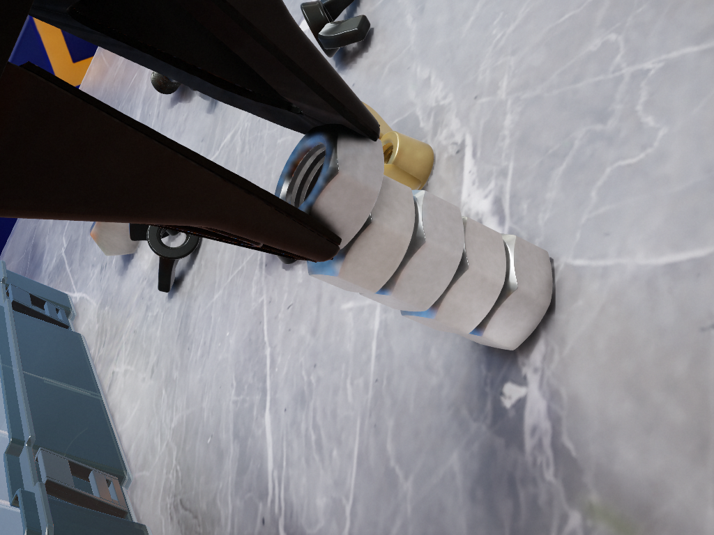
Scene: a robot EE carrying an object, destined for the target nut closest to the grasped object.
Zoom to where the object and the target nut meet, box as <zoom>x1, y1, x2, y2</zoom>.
<zoom>260, 70, 510, 320</zoom>
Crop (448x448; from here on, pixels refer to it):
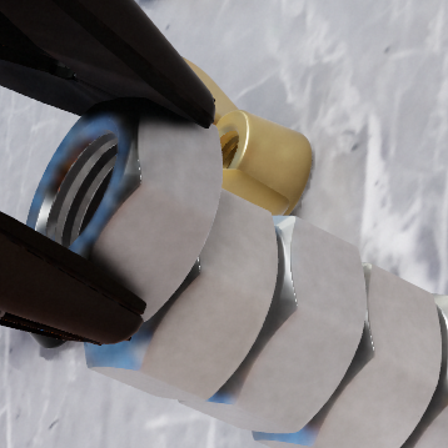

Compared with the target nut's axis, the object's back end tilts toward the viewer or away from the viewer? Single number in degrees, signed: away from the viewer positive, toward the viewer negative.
0

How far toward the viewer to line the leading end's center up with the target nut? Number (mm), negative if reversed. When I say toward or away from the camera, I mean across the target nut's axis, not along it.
-6

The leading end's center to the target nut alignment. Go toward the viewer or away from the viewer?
away

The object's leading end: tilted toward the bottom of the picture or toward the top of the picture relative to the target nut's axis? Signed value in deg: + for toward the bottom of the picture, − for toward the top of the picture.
0

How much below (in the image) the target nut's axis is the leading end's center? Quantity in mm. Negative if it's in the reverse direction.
-5

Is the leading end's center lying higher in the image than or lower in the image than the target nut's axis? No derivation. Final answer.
higher

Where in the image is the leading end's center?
[164, 230]

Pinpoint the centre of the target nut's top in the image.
[134, 269]

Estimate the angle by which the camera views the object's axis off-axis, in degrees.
66°

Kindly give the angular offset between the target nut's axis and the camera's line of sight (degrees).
65°

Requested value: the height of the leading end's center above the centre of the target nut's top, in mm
1 mm

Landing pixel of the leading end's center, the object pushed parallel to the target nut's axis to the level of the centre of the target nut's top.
[173, 235]

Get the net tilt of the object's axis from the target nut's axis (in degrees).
1°
